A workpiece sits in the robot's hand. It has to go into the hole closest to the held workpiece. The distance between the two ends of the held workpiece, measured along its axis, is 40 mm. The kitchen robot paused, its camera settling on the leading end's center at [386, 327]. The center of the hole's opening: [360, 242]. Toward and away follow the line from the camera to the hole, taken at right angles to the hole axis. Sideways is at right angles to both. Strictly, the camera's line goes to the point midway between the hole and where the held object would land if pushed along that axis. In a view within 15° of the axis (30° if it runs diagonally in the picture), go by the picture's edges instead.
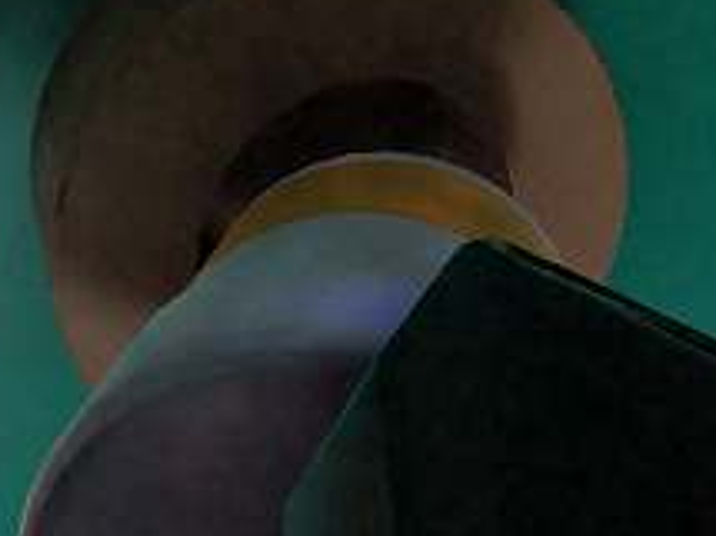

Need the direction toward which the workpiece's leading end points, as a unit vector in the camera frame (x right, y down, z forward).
[0.20, -0.30, 0.93]
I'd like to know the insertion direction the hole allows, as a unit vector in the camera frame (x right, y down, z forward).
[-0.28, -0.37, 0.89]
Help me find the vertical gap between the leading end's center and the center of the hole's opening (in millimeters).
14.8
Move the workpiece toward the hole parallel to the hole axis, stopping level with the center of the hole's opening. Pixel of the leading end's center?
[328, 249]
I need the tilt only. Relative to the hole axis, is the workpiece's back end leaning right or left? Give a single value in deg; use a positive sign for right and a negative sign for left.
-19
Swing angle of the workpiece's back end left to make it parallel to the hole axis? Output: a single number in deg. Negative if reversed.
-19
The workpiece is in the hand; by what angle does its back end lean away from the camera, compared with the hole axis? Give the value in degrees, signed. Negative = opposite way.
-21
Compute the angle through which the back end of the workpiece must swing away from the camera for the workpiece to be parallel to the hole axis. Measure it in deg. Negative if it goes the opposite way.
+21
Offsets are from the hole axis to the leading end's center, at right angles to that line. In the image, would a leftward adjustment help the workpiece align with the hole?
No
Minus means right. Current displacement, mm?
2.8 mm
